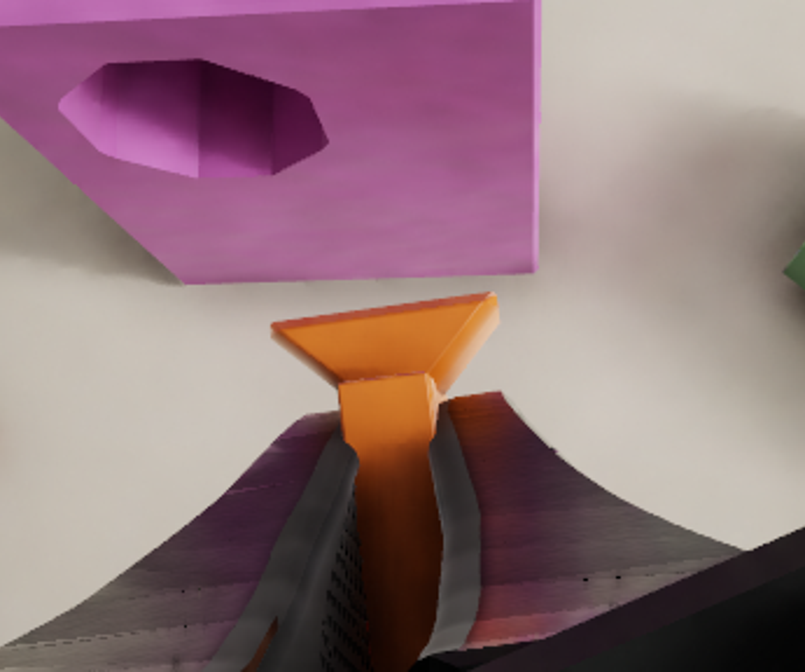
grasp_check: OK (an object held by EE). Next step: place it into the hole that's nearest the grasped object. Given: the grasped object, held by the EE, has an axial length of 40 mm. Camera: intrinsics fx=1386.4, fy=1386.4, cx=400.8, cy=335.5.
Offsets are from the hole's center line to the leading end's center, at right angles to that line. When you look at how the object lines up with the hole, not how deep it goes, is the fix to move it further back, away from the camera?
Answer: Yes
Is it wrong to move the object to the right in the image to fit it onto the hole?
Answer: Yes
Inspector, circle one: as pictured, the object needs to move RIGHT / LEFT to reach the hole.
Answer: Left
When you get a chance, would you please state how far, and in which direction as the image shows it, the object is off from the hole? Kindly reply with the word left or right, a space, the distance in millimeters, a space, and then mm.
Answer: right 16.9 mm
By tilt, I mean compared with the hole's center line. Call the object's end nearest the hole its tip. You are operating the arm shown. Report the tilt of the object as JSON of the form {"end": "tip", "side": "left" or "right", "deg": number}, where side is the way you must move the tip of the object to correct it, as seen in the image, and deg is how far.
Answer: {"end": "tip", "side": "right", "deg": 7}
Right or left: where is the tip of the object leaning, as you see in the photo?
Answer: left
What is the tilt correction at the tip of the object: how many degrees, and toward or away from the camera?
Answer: 4° away from the camera
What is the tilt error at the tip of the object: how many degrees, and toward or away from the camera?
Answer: 4° toward the camera
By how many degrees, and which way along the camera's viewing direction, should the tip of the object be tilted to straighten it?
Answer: 4° away from the camera
